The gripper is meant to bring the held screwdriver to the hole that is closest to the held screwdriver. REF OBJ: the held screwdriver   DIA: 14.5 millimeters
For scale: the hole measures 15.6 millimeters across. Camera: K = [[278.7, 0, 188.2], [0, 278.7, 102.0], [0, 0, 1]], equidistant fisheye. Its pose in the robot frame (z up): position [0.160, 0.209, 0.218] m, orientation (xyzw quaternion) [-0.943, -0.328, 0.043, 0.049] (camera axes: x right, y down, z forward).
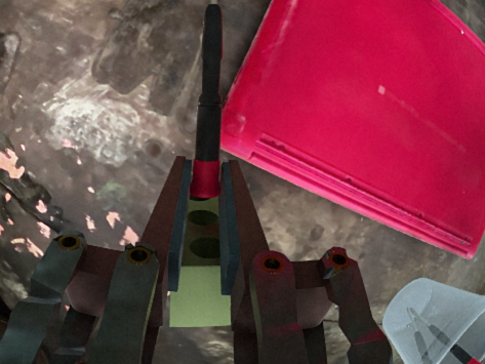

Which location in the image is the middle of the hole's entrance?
(202, 217)
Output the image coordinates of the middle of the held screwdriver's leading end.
(204, 193)
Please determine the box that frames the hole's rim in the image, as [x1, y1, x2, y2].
[186, 209, 218, 225]
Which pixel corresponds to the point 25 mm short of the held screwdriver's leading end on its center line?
(208, 138)
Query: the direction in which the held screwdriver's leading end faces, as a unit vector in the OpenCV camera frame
[-0.05, 1.00, 0.00]
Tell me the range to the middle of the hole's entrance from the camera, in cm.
14.2 cm
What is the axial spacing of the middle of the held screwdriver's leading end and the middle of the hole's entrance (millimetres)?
17
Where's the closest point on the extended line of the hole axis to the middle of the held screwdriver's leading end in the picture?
(205, 186)
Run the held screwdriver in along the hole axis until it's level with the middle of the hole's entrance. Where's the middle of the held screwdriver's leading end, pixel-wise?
(202, 225)
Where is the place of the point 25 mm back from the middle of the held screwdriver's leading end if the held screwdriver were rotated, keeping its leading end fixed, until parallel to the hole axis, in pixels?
(208, 139)
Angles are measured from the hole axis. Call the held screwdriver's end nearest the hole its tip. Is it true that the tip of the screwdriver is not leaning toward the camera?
No
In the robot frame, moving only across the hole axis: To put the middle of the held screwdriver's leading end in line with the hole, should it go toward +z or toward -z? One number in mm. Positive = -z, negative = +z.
+7
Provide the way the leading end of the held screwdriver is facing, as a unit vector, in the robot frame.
[0.58, -0.81, -0.12]
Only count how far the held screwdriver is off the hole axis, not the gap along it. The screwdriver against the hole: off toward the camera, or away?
toward the camera
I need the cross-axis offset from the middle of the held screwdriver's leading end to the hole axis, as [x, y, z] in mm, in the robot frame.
[-1.0, 1.5, -7.5]
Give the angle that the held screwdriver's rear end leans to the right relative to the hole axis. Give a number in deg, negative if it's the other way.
-1
